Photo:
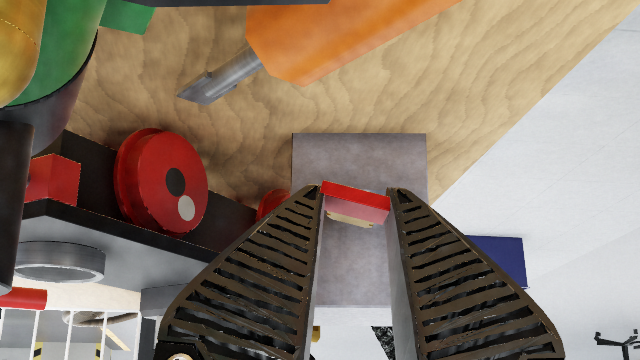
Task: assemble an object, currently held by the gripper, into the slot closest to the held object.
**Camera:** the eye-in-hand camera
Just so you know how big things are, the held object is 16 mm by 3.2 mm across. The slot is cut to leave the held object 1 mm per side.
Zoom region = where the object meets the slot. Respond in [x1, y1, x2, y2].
[280, 170, 420, 310]
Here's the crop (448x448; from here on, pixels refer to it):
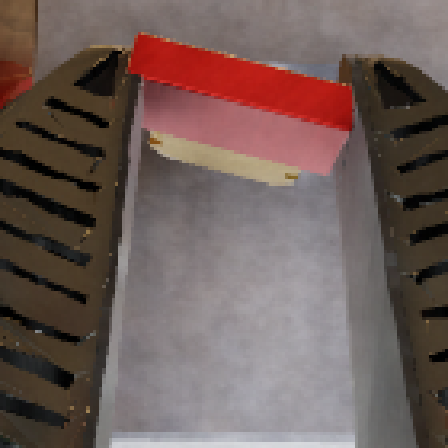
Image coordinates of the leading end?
(223, 157)
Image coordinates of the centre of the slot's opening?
(241, 91)
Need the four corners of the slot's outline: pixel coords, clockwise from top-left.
(136, 61), (346, 63), (347, 120), (135, 119)
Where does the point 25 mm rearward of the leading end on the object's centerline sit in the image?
(241, 90)
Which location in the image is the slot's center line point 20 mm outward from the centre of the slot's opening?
(248, 12)
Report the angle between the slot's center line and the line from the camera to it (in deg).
18°
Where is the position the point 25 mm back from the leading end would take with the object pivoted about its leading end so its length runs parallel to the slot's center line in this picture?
(230, 58)
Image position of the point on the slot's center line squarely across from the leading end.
(244, 54)
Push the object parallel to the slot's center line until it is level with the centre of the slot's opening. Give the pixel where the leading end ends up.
(221, 189)
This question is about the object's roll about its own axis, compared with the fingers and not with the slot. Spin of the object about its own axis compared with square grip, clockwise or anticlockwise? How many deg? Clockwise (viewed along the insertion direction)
Clockwise, 13°
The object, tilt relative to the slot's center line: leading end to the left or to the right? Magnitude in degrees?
Left, 2°
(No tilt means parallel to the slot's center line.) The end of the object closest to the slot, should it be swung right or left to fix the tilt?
It should be swung right.
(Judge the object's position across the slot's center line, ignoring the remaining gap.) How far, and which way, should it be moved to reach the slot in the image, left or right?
1.0 mm right
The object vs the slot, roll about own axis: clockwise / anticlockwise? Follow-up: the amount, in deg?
Clockwise, 14°
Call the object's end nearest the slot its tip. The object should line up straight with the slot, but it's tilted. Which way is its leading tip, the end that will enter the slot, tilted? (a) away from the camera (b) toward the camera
a
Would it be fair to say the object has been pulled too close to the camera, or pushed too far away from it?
pulled
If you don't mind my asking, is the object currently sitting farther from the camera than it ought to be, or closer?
closer
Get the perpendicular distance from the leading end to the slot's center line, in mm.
8.8 mm
